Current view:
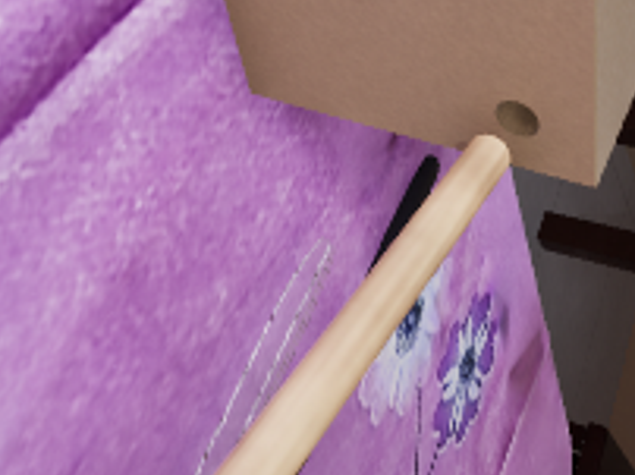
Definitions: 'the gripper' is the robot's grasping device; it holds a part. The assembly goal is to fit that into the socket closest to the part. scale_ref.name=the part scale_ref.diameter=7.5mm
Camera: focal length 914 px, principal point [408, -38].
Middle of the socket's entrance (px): [516, 119]
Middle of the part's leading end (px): [492, 151]
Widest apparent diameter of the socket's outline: 49 px
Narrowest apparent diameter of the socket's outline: 31 px
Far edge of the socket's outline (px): [509, 132]
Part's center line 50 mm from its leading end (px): [337, 362]
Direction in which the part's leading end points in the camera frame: [0.48, -0.40, 0.78]
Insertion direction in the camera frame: [0.44, -0.54, 0.71]
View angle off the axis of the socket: 48.7°
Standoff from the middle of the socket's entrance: 0.42 cm
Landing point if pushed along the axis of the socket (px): [500, 134]
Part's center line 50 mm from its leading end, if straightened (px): [353, 403]
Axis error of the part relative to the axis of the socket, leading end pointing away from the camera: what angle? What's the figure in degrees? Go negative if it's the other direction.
7.5
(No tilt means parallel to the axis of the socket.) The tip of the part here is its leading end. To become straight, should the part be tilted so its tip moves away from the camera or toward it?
It should be tilted so its tip moves toward the camera.
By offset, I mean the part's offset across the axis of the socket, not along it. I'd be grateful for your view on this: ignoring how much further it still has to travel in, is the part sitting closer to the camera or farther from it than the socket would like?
farther
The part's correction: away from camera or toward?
Toward the camera.
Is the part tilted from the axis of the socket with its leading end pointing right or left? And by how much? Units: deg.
Right, 5.1°
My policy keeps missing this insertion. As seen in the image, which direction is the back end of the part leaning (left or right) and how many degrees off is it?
Left, 5.1 degrees
